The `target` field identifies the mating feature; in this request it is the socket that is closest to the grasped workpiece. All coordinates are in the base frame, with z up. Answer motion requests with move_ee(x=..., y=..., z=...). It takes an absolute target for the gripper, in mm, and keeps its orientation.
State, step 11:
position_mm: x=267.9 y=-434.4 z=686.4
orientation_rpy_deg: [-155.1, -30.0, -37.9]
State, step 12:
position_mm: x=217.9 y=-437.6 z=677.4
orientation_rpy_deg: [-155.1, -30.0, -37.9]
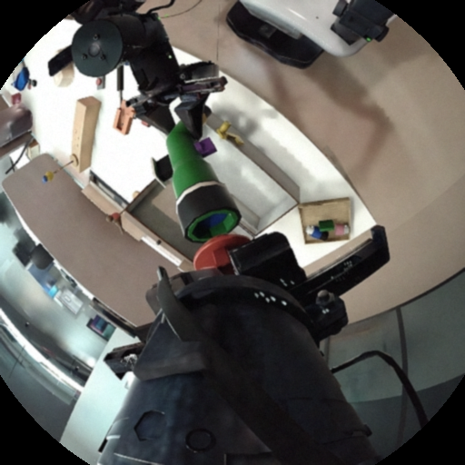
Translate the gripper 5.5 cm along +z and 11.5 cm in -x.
move_ee(x=102.9, y=-437.6, z=732.4)
